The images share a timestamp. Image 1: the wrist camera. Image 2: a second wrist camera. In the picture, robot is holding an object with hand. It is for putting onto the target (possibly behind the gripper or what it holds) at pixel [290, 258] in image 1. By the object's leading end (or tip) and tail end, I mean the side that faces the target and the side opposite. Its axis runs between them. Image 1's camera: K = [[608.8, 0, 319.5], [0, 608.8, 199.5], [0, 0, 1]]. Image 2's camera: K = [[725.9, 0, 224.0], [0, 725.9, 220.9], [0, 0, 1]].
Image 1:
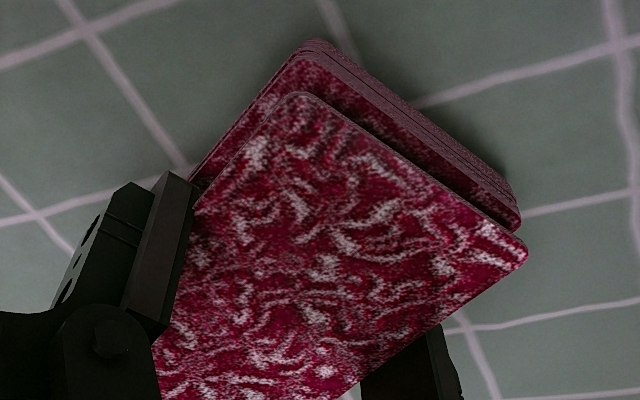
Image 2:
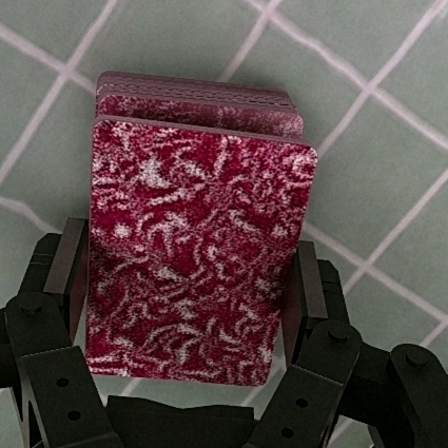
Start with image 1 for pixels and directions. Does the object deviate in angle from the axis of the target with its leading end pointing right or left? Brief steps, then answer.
Leading end at (281, 304)
10 mm back along its center line: (280, 342)
If it were straight, that would be at (274, 344)
The difference has a component of 5.9 px right
At about 5.01 px/mm, that's 5.9 / 5.01 = 1.2 mm
Its tail end leans asin(1.2 / 10) = 7° that way, so its leading end points left
Final answer: Left
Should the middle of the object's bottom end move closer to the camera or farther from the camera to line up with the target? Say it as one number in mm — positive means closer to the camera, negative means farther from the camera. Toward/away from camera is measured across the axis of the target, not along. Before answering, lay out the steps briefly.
Image 1: leading end at (281, 304), target at (290, 258)
Image 2: leading end at (189, 262), target at (188, 241)
Let g be the gap along the axis, d the offset away from image 1's camera, and s the offset to the right in image 1
s ≈ 0.1 mm
In image 1 it looks 10.0 mm out along the axis: 0.74 g + 0.67 d = 10.0
In image 2 it looks 6.0 mm out along the axis: 0.45 g - 0.84 d + 0.3 s = 6.0
Solving: g = 13.4 mm, d = 0.1 mm
Final answer: 0.1
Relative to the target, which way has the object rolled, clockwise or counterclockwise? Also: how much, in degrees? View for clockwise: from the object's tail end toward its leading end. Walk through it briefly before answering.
Across its leading end, its midline runs from (160, 243) to (384, 356)
Matched to the target, that would run from (159, 243) to (384, 355)
So it's rolled about 0°
Final answer: 0°
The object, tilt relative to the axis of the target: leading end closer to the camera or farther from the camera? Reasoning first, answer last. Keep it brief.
If it were straight, the object would be seen about 52° from end-on
It's seen about 47° from end-on
Its tail end leans 52 - 47 = 5° closer to the camera, so its leading end points farther from the camera
Final answer: Farther
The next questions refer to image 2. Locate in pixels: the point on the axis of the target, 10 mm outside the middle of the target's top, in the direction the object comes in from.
(189, 256)
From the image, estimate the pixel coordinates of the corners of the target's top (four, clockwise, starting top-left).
(97, 91), (306, 111), (262, 364), (85, 355)
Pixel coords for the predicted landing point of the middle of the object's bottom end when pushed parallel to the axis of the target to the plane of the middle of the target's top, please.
(188, 241)
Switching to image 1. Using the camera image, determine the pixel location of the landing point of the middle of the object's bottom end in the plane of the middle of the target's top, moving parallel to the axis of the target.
(290, 258)
